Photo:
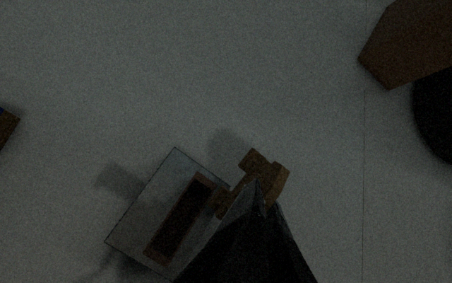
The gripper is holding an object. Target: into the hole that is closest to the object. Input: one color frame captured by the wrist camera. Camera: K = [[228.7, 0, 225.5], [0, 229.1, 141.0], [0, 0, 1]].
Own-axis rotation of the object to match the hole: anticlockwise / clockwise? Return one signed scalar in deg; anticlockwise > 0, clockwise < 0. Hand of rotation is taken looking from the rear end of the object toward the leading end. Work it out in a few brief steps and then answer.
Across its leading end, its midline runs from (213, 207) to (257, 152)
Matched to the hole, that would run from (213, 207) to (257, 151)
So it's rolled about 1° clockwise
Answer: 1
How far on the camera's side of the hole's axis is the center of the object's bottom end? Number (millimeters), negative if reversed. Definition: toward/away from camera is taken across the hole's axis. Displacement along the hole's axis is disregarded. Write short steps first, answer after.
Leading end at (235, 179), hole at (182, 216)
Gap along the axis ≈ 18.2 mm
Pushed straight in, it lands at (226, 180)
Its miss has a component of 37.5 px further from the camera
Scale that way ≈ 1.4 px/mm
Offset = 37.5 / 1.4 = 26.8 mm
Answer: -26.8
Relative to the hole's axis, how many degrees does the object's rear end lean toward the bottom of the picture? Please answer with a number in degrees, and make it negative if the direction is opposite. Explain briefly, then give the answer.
Leading end at (235, 179)
10 mm back along its center line: (240, 185)
If it were straight, that would be at (241, 179)
The difference has a component of 6.5 px toward the bottom of the picture
At about 1.66 px/mm, that's 6.5 / 1.66 = 3.9 mm
Its rear end leans asin(3.9 / 10) = 23° that way, so its leading end points toward the top of the picture
Answer: 23
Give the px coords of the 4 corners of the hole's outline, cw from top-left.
(194, 178), (212, 190), (169, 259), (149, 246)
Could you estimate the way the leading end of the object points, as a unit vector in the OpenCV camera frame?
[-0.22, -0.19, 0.96]
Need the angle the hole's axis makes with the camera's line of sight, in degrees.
12°
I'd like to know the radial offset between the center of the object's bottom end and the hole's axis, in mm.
38.7 mm
